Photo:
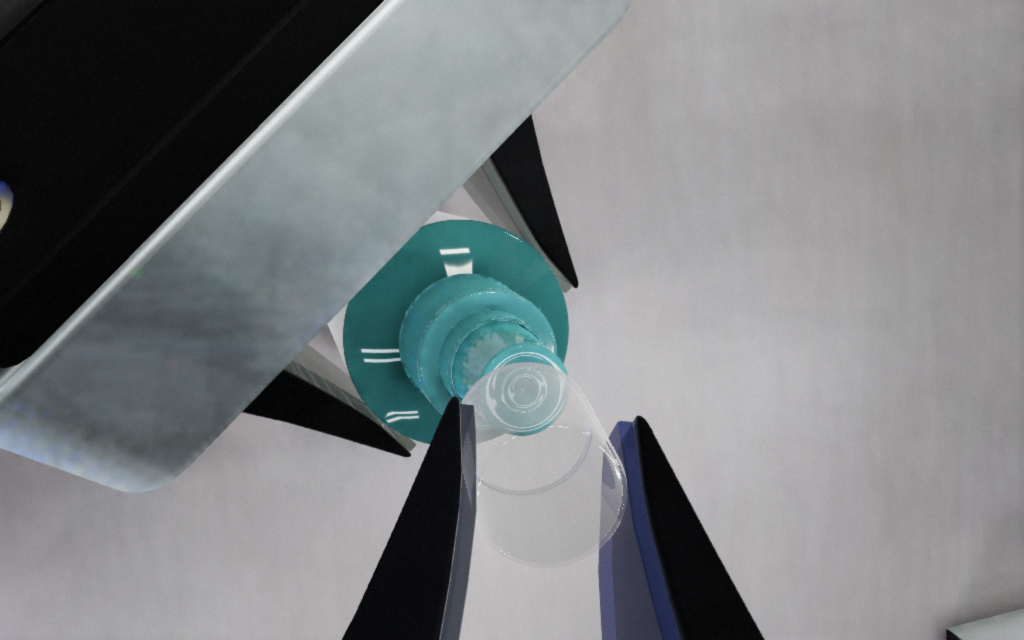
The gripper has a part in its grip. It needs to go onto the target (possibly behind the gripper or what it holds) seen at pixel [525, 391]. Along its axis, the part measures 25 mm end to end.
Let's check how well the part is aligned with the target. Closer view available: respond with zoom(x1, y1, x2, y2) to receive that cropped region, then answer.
zoom(380, 280, 640, 540)
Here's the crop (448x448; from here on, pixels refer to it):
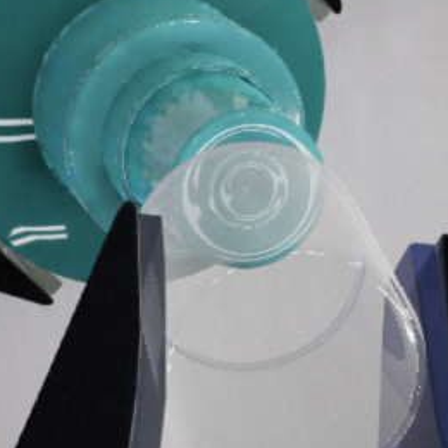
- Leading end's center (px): (248, 257)
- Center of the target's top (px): (250, 191)
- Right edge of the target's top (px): (330, 186)
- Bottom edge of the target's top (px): (250, 271)
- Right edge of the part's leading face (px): (366, 253)
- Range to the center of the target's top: 13.8 cm
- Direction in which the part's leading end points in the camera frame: [-0.11, -0.22, 0.97]
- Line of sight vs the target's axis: 21.0 degrees
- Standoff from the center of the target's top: 4.4 mm
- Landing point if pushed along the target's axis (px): (235, 243)
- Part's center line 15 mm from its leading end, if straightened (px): (300, 312)
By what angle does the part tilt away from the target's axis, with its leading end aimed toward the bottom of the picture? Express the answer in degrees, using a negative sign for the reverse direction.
-2.6
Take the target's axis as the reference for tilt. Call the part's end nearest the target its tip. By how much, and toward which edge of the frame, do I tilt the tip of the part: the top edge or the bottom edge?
2.6° toward the bottom edge
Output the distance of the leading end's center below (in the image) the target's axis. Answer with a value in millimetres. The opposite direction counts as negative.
4.6
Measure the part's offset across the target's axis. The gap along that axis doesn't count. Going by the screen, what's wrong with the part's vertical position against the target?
It's low
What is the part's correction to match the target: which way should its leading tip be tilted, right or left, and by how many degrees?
Left, 8.0 degrees
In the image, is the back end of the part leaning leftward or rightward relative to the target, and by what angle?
Leftward, 8.0°
